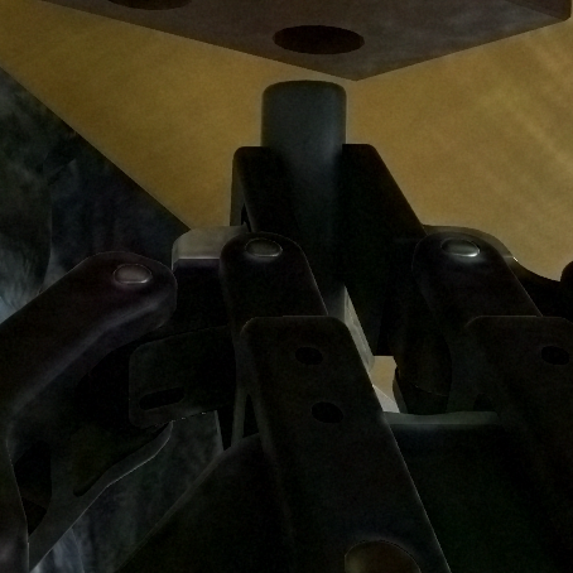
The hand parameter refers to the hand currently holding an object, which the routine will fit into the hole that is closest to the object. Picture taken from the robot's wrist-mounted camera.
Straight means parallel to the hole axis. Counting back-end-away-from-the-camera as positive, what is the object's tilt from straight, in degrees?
4.2 degrees
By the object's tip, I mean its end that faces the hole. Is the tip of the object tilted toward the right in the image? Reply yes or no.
no
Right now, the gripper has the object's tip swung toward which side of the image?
Left
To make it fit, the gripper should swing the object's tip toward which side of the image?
Right
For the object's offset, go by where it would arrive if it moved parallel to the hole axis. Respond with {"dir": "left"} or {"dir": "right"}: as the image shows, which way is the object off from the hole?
{"dir": "left"}
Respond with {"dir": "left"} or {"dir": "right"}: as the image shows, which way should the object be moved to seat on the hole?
{"dir": "right"}
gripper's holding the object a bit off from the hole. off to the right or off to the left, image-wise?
to the left
